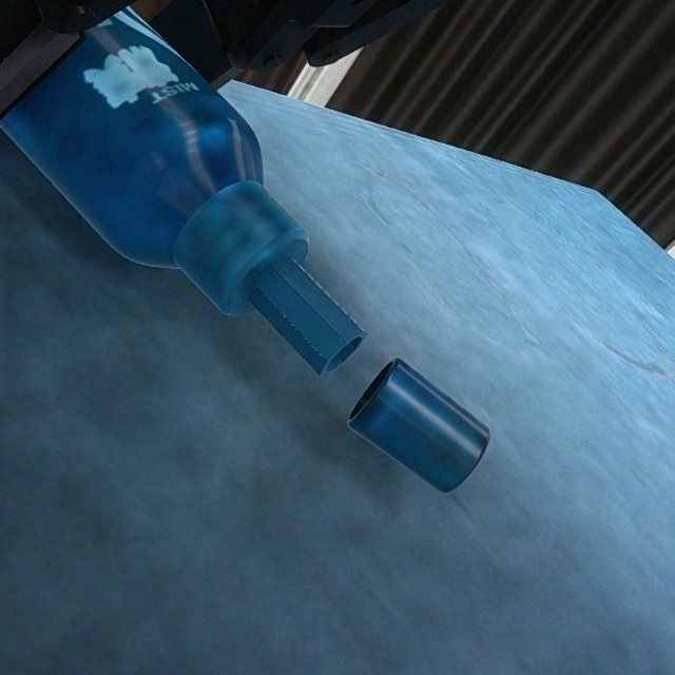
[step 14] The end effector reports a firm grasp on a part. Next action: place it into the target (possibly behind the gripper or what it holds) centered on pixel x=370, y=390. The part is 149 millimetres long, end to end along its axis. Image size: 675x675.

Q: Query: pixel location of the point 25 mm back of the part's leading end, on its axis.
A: (264, 272)
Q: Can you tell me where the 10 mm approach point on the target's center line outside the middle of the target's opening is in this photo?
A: (332, 361)
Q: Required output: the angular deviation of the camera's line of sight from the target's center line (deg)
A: 84
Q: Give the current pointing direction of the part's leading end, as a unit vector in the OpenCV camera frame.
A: [0.68, 0.70, -0.23]
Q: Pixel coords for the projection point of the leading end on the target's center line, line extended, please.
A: (336, 364)
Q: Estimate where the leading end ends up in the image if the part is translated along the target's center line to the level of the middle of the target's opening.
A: (379, 380)
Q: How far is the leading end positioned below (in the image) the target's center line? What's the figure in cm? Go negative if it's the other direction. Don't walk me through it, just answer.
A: -0.27
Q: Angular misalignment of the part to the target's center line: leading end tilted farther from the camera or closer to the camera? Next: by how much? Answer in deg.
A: 15 degrees closer
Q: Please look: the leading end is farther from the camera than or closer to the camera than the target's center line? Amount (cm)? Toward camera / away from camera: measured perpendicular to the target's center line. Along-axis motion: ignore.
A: 0.14 cm closer
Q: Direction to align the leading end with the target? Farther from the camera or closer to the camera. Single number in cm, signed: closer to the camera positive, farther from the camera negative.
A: -0.14
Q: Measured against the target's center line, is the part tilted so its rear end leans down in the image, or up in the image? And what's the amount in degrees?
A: 9 degrees up
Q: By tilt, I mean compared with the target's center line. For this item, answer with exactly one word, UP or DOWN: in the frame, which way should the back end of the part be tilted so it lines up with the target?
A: DOWN
